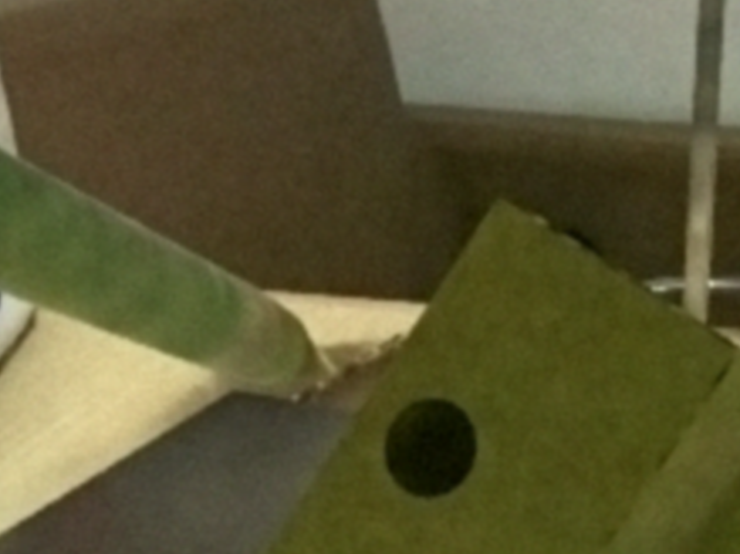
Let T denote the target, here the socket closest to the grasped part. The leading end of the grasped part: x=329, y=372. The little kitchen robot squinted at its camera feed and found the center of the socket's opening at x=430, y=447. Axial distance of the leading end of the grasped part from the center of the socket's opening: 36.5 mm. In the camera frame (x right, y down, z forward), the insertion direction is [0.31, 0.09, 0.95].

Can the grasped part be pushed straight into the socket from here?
No. Swing the grasped part's rear end 7 degrees further from the camera, pivoting on its leading end. Move the grasped part 4.4 mm toward the bottom of the picture and 3.5 mm further from the camera. Then guide it straight in.

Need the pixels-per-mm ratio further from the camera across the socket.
6.7

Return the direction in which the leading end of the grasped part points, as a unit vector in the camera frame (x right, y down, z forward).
[0.20, 0.07, 0.98]

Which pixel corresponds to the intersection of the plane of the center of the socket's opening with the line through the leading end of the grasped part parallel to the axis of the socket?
x=463, y=424
